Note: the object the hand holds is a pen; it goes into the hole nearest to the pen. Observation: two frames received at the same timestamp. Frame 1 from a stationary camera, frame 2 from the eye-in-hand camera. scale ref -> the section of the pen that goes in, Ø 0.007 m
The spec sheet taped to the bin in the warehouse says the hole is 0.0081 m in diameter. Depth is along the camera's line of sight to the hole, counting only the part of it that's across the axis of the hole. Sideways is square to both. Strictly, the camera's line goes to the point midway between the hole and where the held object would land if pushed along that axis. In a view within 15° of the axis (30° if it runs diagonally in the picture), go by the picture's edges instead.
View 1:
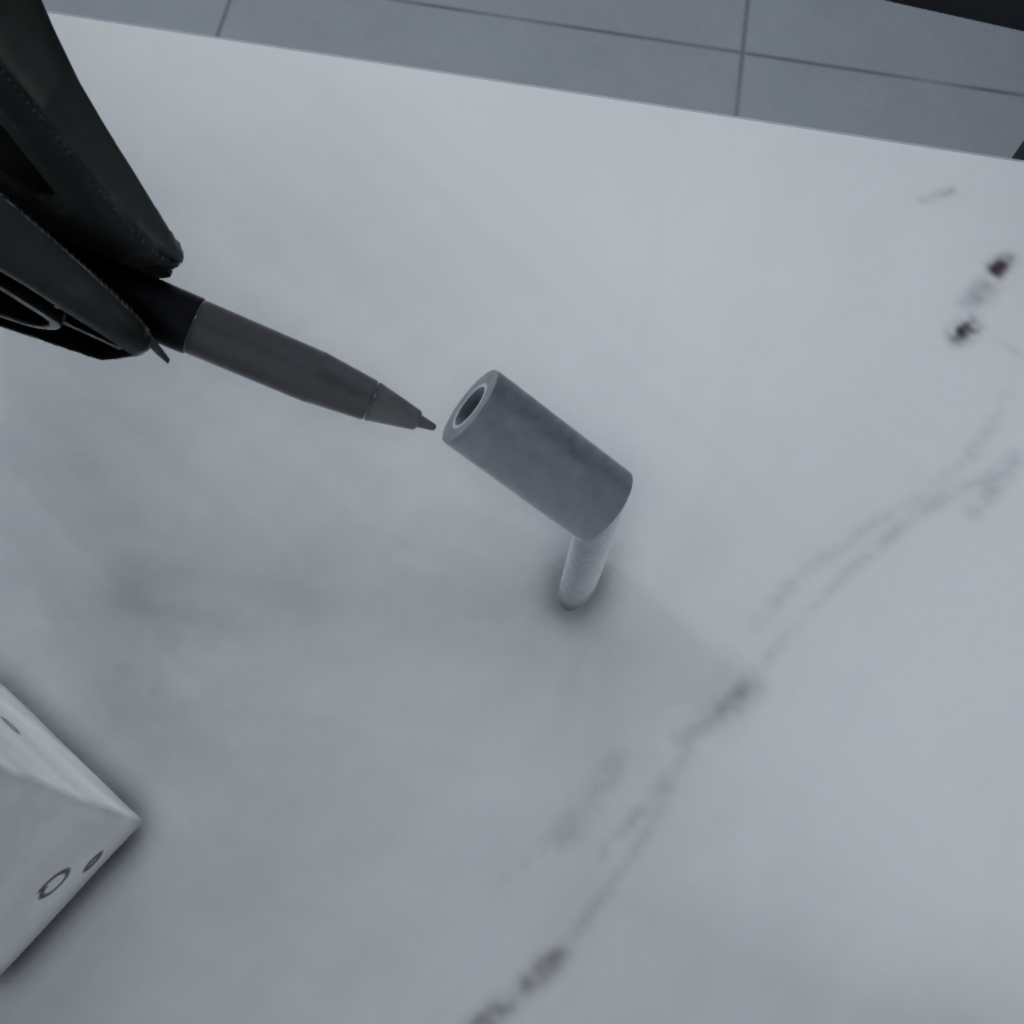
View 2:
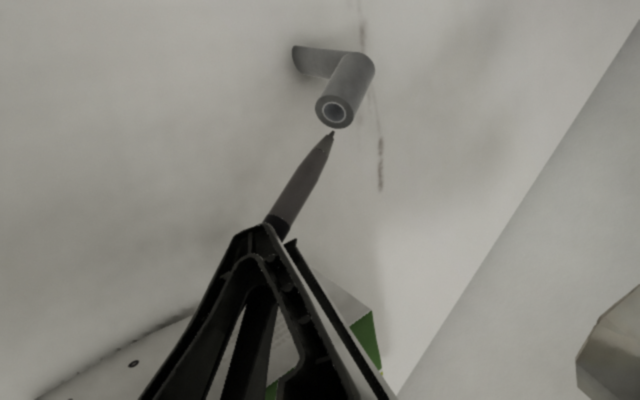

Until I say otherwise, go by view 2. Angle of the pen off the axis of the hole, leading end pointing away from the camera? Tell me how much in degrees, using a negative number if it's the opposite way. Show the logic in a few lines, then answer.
If it were straight, the pen would be seen about 43° from end-on
It's seen about 58° from end-on
Its back end leans 58 - 43 = 15° away from the camera, so its leading end points towards the camera
=> -15
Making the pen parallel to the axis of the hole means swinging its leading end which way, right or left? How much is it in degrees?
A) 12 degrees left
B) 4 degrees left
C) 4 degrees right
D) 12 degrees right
B
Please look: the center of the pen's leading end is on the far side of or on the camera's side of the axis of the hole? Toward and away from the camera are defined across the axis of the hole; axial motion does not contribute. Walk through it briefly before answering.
View 2: leading end at [333, 130], hole at [334, 112]
View 1: leading end at [436, 428], hole at [469, 405]
Let g be the gap along the axis, d the offset away from view 2's camera, and s the offset to the right in view 2
s ≈ 3.2 mm
In view 2 it looks 6.2 mm out along the axis: 0.65 g + 0.76 d - 0.01 s = 6.2
In view 1 it looks 2.4 mm out along the axis: 0.97 g + 0.08 d - 0.24 s = 2.4
Solving: g = 2.8 mm, d = 5.8 mm
=> far side
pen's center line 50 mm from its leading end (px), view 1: [153, 309]
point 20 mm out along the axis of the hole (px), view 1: [376, 336]
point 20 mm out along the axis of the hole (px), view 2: [316, 145]
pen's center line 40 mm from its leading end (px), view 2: [282, 214]
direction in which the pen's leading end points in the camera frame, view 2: [0.46, -0.80, 0.40]
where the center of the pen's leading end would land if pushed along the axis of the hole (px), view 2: [336, 126]
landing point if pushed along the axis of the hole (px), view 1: [448, 437]
